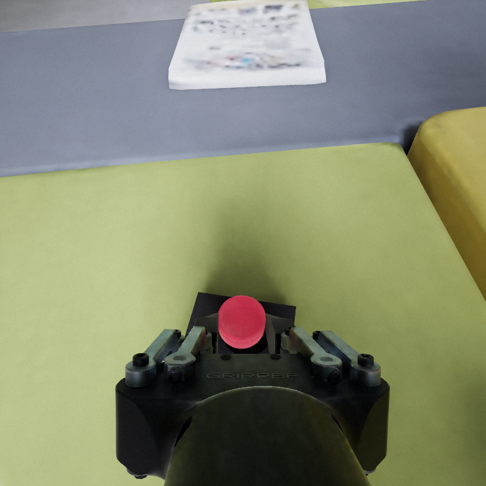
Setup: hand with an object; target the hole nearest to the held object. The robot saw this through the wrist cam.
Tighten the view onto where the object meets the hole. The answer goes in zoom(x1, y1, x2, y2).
zoom(190, 290, 290, 390)
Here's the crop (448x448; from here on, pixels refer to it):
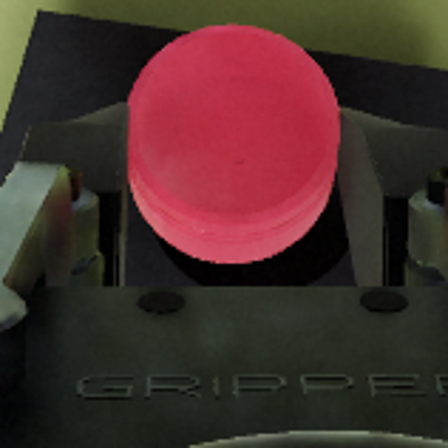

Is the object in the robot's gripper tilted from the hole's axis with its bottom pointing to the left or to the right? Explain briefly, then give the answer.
Bottom at [230, 168]
10 mm back along its center line: [231, 142]
If it were straight, that would be at [227, 141]
The difference has a component of 4.4 px to the right
At about 6.6 px/mm, that's 4.4 / 6.6 = 0.7 mm
Its rear end leans asin(0.7 / 10) = 4° that way, so its bottom points to the left
=> Left

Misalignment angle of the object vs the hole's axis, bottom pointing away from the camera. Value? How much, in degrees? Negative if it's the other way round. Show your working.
Bottom at [230, 168]
10 mm back along its center line: [231, 142]
If it were straight, that would be at [227, 141]
The difference has a component of 1.3 px nearer to the camera
At about 6.17 px/mm, that's 1.3 / 6.17 = 0.2 mm
Its rear end leans asin(0.2 / 10) = 1° that way, so its bottom points further from the camera
=> 1

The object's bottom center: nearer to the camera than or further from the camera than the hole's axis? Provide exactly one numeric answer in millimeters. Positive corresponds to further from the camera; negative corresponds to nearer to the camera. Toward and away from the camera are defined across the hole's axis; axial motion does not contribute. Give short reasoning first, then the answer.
Bottom at [230, 168], hole at [256, 187]
Gap along the axis ≈ 6.6 mm
Pushed straight in, it lands at [232, 185]
Its miss has a component of 5.4 px further from the camera
Scale that way ≈ 5.95 px/mm
Offset = 5.4 / 5.95 = 0.9 mm
=> 0.9

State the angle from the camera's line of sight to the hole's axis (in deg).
23 deg

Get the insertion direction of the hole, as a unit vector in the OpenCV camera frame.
[0.05, 0.61, 0.79]

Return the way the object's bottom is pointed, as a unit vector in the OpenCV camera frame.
[-0.02, 0.60, 0.80]
